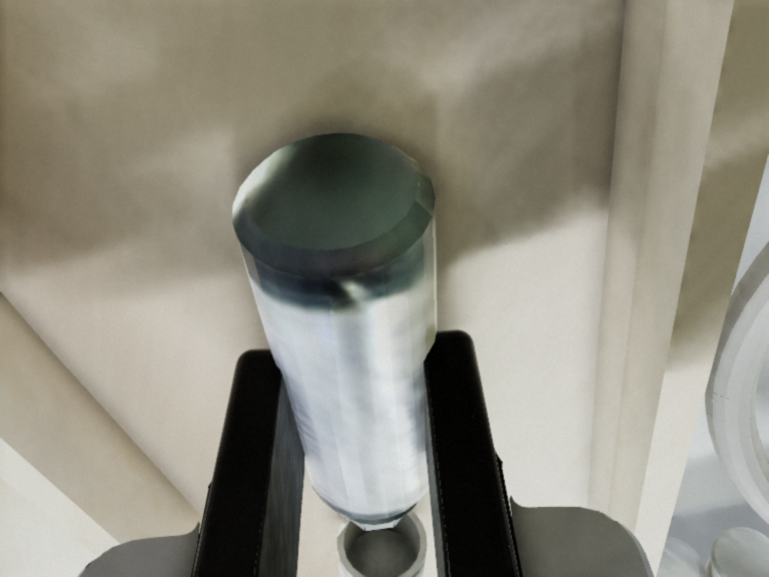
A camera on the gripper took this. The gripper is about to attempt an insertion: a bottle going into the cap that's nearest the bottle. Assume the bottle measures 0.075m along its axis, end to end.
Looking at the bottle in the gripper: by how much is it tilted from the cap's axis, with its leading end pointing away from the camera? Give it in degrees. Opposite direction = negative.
1

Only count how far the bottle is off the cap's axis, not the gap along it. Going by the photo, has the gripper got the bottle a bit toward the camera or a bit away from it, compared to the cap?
A bit away from the camera, 2.0 mm.

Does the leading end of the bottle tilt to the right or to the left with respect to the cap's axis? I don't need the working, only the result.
Right

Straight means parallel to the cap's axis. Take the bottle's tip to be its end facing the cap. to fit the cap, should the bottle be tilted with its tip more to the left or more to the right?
left

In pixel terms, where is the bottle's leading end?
(375,495)

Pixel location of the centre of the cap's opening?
(381,541)

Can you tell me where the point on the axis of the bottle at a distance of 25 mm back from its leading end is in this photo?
(364,425)

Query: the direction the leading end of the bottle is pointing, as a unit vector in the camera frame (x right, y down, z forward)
[0.06, 0.65, 0.76]

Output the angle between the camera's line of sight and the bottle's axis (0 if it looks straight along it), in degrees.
25

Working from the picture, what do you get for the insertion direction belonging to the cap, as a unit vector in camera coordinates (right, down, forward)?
[-0.01, 0.67, 0.75]

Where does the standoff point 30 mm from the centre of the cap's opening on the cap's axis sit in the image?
(383,465)

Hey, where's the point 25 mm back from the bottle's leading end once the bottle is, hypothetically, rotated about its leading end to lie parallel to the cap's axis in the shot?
(375,422)

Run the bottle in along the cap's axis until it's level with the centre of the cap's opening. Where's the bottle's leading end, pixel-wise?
(375,531)

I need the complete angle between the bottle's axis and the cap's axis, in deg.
4
